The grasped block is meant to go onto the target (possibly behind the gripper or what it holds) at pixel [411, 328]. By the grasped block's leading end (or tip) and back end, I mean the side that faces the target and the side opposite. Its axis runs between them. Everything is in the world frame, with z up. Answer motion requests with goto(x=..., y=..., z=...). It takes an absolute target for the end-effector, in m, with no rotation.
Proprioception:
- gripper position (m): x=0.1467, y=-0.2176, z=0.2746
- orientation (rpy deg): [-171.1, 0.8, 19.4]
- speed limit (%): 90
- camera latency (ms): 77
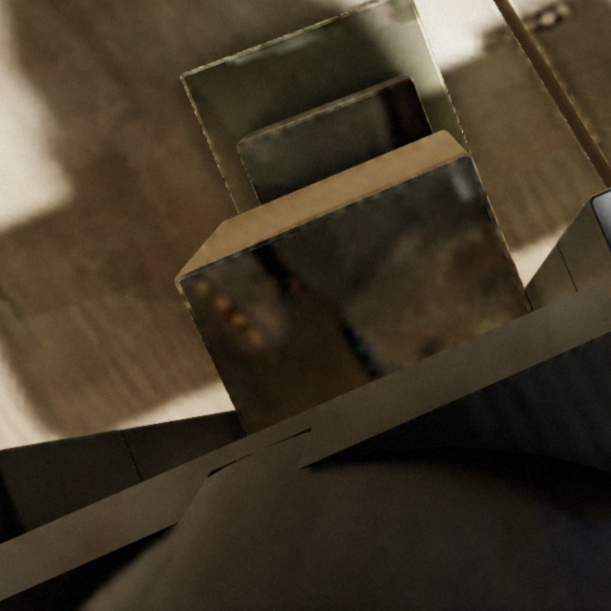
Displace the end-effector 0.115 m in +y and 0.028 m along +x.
goto(x=0.1747, y=-0.1026, z=0.2746)
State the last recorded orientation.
[-171.1, 0.8, 19.4]
